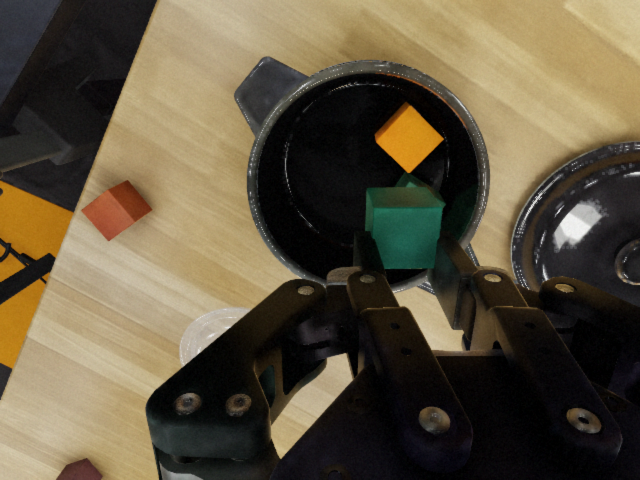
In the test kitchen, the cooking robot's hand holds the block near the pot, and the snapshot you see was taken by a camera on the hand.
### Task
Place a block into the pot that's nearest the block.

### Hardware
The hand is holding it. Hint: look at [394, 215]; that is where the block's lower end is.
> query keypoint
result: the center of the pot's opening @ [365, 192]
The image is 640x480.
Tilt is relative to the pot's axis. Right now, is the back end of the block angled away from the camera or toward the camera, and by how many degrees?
Away from the camera, 3 degrees
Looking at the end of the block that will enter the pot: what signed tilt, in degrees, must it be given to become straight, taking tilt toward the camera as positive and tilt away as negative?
-3°
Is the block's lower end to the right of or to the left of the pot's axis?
right
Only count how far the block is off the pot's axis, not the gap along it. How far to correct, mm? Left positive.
12.2 mm
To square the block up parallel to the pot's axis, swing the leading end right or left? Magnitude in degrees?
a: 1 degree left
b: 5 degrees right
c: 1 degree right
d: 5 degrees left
b
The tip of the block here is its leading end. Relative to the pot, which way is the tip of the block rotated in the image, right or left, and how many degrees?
Left, 5 degrees
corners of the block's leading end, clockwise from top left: [366, 187], [427, 186], [421, 241], [364, 242]
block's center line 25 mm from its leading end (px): [405, 239]
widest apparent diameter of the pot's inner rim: 227 px
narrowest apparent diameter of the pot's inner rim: 217 px
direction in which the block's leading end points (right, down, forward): [0.00, -0.41, 0.91]
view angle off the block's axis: 23 degrees
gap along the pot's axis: 35.9 mm
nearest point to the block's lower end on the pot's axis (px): [366, 215]
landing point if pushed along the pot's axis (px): [389, 192]
